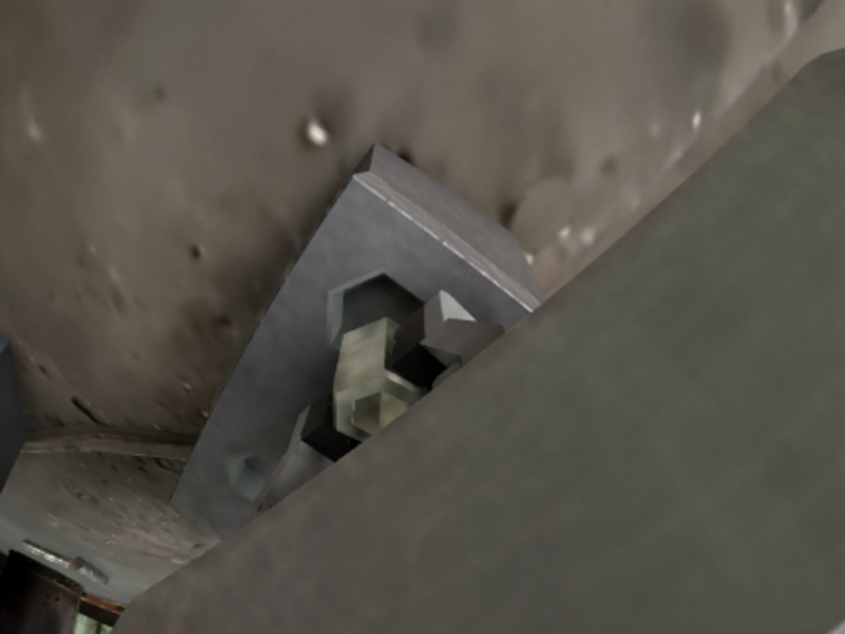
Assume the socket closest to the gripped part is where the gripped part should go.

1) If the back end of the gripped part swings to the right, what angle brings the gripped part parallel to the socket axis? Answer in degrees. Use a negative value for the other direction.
-8

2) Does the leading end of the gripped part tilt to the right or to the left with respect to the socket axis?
left

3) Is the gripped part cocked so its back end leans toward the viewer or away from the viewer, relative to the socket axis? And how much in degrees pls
away, 6°

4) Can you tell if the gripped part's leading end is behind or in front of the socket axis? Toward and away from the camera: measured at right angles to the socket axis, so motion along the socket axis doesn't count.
behind

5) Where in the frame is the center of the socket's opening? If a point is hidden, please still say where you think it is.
[378, 326]

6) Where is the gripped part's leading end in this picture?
[383, 357]

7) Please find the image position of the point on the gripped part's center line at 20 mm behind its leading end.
[380, 409]

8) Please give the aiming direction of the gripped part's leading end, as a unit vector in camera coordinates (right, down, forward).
[-0.05, -0.49, 0.87]

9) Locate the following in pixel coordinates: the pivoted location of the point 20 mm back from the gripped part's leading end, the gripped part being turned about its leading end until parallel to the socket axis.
[371, 399]

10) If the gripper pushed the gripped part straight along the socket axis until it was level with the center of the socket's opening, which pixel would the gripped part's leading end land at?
[384, 352]
